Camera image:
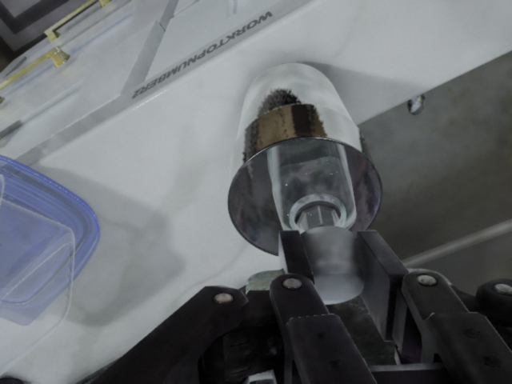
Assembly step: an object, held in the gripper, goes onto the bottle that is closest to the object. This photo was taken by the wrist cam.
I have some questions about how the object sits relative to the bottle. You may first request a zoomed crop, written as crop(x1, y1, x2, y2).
crop(220, 140, 400, 320)
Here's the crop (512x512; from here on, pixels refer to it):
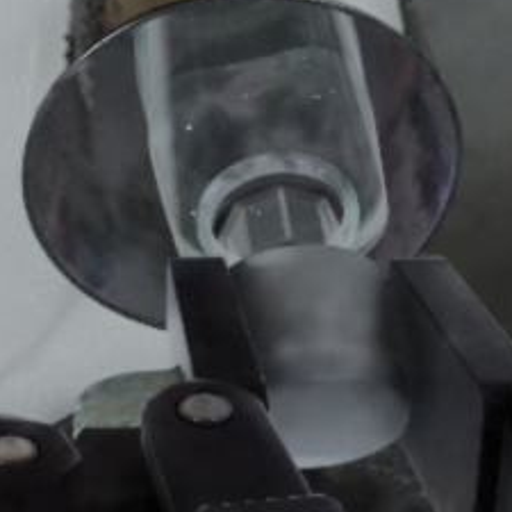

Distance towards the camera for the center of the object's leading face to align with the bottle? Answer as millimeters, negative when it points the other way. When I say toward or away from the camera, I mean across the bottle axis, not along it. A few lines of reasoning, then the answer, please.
Leading end at x=294, y=294, bottle at x=288, y=282
Gap along the axis ≈ 14.8 mm
Pushed straight on, it lands at x=281, y=218
Its miss has a component of 63.9 px closer to the camera
Scale that way ≈ 5.3 px/mm
Offset = 63.9 / 5.3 = 12.1 mm
Answer: -12.1

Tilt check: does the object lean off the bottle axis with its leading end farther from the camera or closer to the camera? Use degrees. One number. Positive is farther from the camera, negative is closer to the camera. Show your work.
If it were straight, the object would be seen about 44° from end-on
It's seen about 58° from end-on
Its back end leans 58 - 44 = 14° farther from the camera, so its leading end points closer to the camera
Answer: -14
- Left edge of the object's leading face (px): x=205, y=307
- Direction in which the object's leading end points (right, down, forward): [-0.05, -0.78, 0.63]
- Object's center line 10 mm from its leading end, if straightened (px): x=305, y=350
